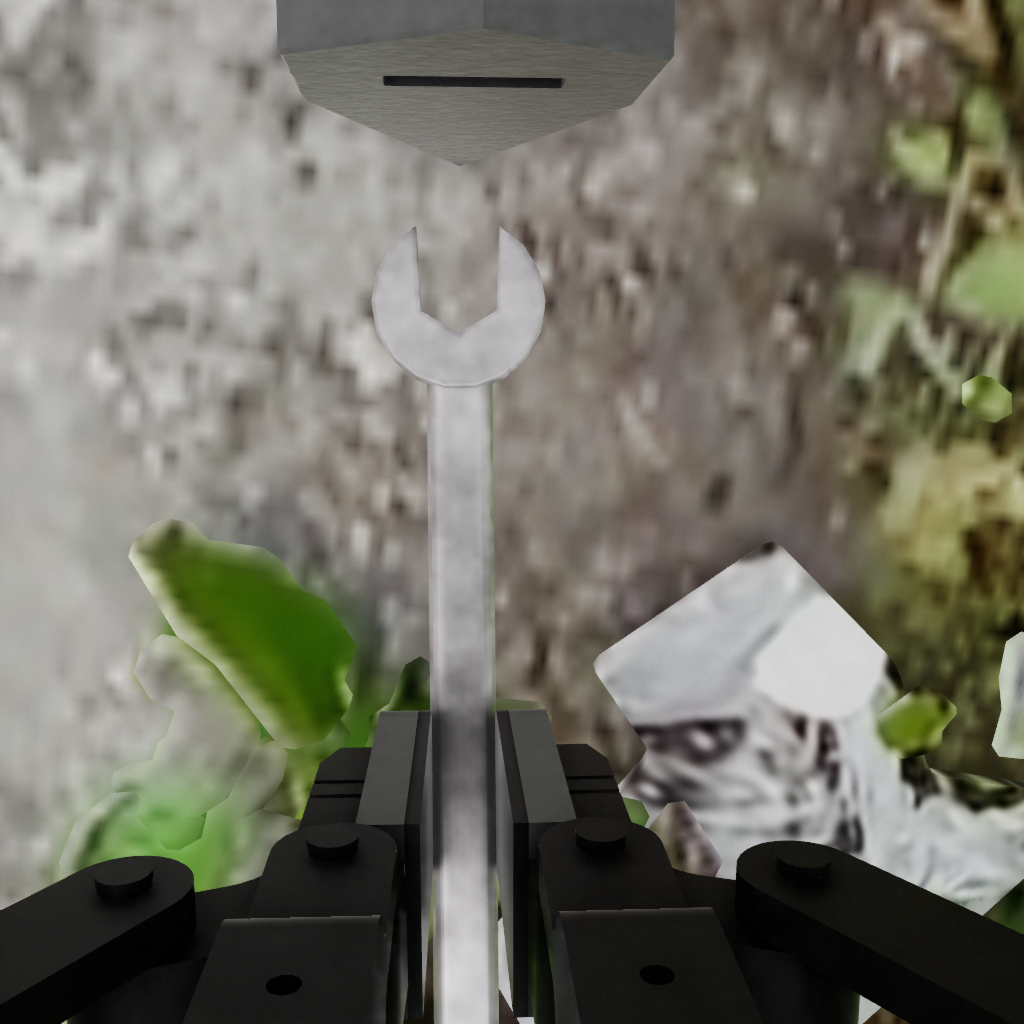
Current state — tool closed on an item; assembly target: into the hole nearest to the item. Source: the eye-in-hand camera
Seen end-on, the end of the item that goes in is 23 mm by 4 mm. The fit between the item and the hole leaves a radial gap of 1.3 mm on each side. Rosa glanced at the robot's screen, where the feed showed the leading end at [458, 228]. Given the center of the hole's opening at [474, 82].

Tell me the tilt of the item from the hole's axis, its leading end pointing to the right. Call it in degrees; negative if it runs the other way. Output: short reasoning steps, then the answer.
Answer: Leading end at [458, 228]
50 mm back along its center line: [461, 603]
If it were straight, that would be at [460, 595]
The difference has a component of 1.5 px to the right
At about 7.32 px/mm, that's 1.5 / 7.32 = 0.2 mm
Its rear end leans asin(0.2 / 50) = 0° that way
So: 0
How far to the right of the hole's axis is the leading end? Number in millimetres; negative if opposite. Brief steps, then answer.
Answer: Leading end at [458, 228], hole at [474, 82]
Gap along the axis ≈ 21.2 mm
Pushed straight in, it lands at [456, 61]
Its miss has a component of 17.0 px to the left
Scale that way ≈ 7.38 px/mm
Offset = 17.0 / 7.38 = 2.3 mm
So: -2.3
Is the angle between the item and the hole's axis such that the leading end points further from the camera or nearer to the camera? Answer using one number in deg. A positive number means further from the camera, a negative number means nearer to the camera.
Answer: 7
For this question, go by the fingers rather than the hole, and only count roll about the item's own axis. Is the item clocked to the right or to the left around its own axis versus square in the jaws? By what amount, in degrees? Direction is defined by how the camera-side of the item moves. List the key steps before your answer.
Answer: Across its leading end, its midline runs from [402, 228] to [513, 228]
Square in the fingers, that would run from [402, 228] to [513, 228]
So it's rolled about 0°
So: 0°
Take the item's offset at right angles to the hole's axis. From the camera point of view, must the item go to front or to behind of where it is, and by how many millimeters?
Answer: To behind, 12.2 mm
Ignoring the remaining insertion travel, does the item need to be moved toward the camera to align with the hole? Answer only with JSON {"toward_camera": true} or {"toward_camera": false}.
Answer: {"toward_camera": false}
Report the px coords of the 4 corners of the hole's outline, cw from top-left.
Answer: [381, 75], [566, 78], [561, 88], [383, 85]
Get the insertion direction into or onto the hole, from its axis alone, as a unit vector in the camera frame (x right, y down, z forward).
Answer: [0.00, -0.99, -0.15]
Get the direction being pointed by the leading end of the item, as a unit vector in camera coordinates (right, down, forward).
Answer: [-0.01, -1.00, -0.02]
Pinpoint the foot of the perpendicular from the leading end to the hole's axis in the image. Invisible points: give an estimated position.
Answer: [474, 236]
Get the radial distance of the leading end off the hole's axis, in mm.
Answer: 12.4 mm
